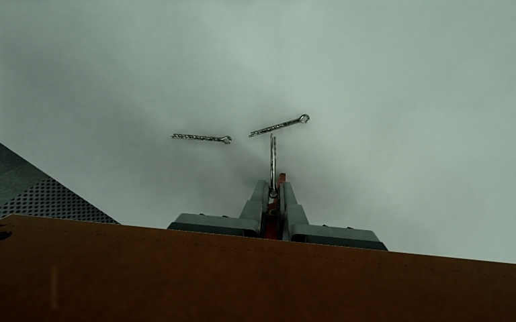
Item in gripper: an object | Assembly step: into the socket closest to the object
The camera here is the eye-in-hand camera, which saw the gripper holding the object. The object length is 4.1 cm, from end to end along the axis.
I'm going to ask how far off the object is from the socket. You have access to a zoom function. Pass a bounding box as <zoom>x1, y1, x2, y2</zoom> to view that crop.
<zoom>220, 140, 320, 240</zoom>
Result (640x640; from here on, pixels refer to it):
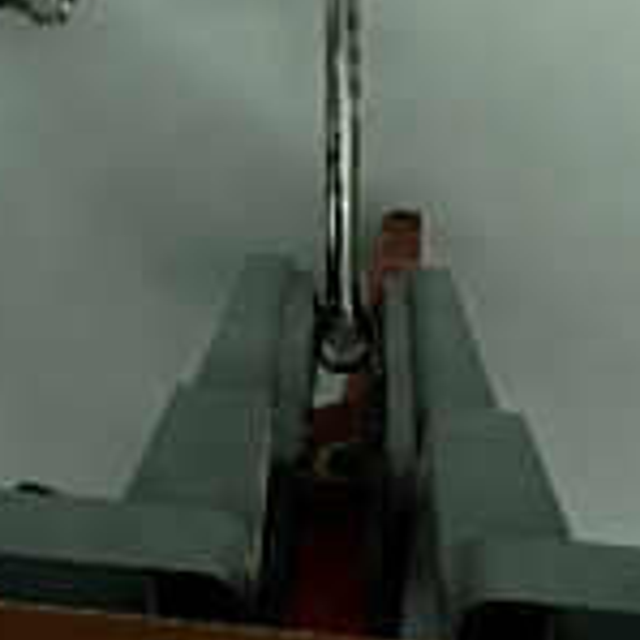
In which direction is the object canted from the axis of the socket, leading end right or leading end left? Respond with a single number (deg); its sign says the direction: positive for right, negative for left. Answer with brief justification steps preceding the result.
Leading end at (343, 372)
30 mm back along its center line: (343, 70)
If it were straight, that would be at (289, 75)
The difference has a component of 53.6 px right
At about 10.95 px/mm, that's 53.6 / 10.95 = 4.9 mm
Its back end leans asin(4.9 / 30) = 9° that way, so its leading end points left
So: -9
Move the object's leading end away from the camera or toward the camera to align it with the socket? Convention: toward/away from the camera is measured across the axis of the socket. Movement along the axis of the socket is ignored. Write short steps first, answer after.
Leading end at (343, 372), socket at (373, 457)
Gap along the axis ≈ 8.3 mm
Pushed straight in, it lands at (357, 449)
Its miss has a component of 10.5 px away from the camera
Scale that way ≈ 4.89 px/mm
Offset = 10.5 / 4.89 = 2.1 mm
So: Toward
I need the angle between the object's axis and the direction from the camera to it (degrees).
65 degrees
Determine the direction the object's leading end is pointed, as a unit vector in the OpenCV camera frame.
[0.02, 0.96, 0.27]
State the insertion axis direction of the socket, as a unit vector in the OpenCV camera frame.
[0.18, 0.95, 0.26]
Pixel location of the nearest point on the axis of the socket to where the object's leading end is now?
(359, 379)
